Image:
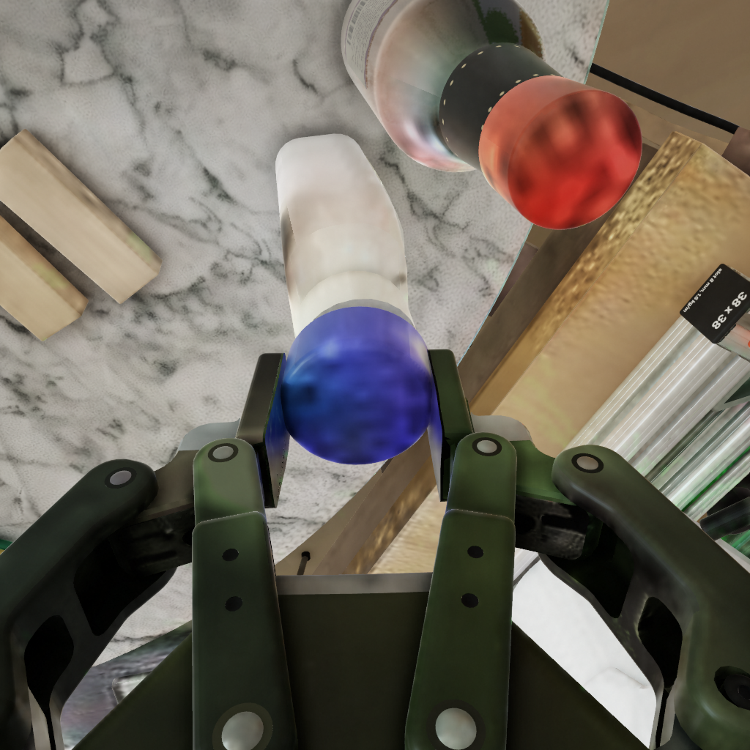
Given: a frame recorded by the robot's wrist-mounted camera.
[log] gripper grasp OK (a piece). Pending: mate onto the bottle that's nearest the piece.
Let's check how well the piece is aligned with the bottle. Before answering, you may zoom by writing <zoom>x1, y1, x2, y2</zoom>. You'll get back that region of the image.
<zoom>200, 200, 480, 480</zoom>
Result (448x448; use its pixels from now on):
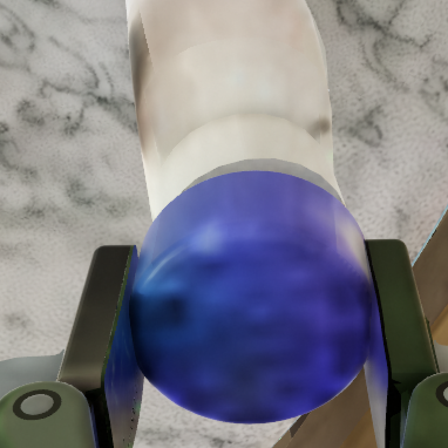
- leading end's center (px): (253, 272)
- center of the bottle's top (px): (254, 247)
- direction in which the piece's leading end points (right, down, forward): [-0.02, -0.59, 0.81]
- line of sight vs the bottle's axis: 34°
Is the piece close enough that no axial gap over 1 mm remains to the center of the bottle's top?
no
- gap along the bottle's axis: 12.3 mm
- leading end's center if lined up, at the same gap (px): (263, 286)
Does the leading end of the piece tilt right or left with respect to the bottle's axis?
right
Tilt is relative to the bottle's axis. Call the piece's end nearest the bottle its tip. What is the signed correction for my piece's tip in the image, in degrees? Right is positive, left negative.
-8°
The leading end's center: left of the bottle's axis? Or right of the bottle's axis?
left
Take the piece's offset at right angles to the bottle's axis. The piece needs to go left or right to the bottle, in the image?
Right
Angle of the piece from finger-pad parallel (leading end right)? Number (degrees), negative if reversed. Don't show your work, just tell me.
0
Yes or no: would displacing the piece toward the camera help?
No
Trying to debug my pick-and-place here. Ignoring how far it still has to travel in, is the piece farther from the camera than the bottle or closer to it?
Closer
